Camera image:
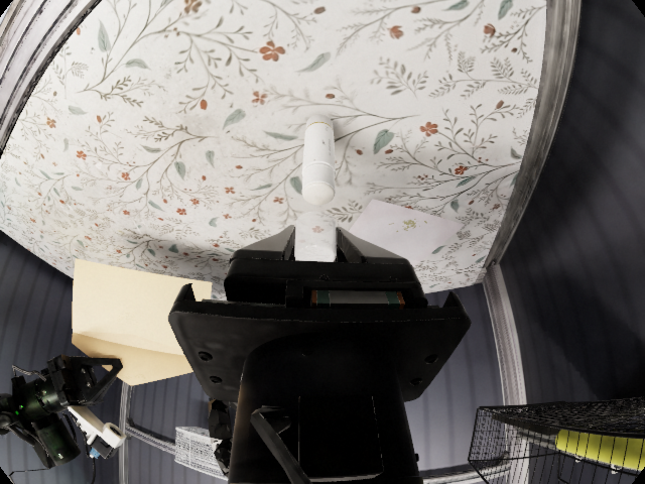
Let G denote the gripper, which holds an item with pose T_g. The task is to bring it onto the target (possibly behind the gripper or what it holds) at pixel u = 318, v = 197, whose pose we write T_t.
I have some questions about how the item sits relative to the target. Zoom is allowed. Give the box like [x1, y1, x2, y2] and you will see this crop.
[270, 150, 380, 260]
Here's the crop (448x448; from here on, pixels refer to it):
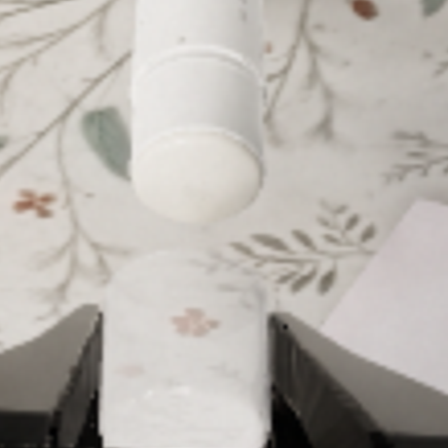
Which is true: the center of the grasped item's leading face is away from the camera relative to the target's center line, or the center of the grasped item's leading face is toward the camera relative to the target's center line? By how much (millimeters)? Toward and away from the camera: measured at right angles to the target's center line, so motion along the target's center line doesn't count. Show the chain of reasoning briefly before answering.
Leading end at [186, 298], target at [197, 191]
Gap along the axis ≈ 22.5 mm
Pushed straight on, it lands at [188, 193]
Its miss has a component of 2.2 px away from the camera
Scale that way ≈ 3.87 px/mm
Offset = 2.2 / 3.87 = 0.6 mm
So: 0.6 mm away
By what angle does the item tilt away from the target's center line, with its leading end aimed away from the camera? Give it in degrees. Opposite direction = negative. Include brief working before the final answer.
If it were straight, the item would be seen about 54° from end-on
It's seen about 54° from end-on
Its rear end leans 54 - 54 = 0°
So: 0
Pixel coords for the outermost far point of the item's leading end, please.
[186, 344]
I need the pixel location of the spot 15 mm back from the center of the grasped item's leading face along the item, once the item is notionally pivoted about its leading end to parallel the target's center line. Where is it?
[185, 378]
